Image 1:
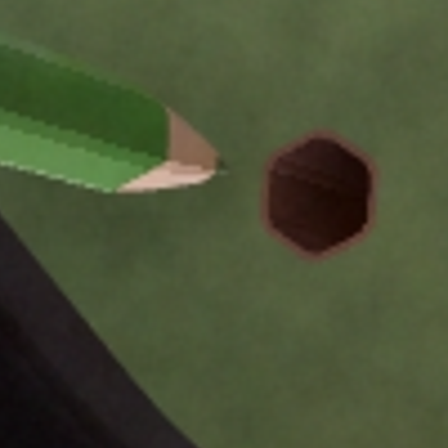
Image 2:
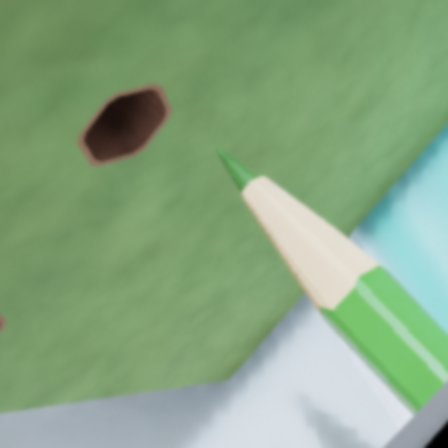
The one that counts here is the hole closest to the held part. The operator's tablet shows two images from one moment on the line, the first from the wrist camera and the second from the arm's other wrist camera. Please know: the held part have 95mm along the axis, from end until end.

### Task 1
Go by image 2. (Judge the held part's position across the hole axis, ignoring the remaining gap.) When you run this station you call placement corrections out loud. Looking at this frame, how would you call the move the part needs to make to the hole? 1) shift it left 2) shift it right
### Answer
1
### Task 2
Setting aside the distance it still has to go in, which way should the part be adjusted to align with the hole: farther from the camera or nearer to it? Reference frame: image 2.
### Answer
Nearer
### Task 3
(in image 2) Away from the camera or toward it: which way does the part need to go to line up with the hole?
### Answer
toward
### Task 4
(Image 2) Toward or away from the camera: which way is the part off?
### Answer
Away from the camera
